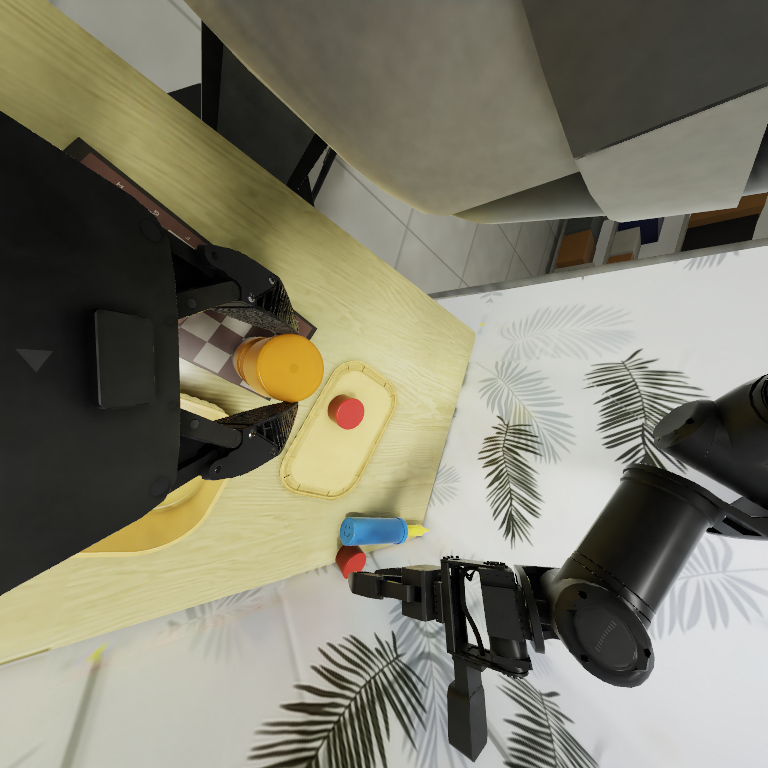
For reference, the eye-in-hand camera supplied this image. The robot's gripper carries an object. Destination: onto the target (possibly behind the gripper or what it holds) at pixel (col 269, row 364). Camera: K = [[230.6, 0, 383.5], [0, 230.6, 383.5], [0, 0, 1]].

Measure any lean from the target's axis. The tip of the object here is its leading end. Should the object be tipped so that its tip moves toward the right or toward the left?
Its tip should move toward the right.
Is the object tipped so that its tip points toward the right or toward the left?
Its tip points toward the left.
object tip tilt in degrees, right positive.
-7
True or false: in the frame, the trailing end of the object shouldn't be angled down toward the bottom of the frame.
False
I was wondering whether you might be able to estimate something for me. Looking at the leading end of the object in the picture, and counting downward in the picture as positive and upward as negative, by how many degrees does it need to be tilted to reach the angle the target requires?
-6°
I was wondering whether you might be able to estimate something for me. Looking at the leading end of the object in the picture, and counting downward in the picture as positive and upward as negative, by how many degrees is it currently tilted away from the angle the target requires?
+6°
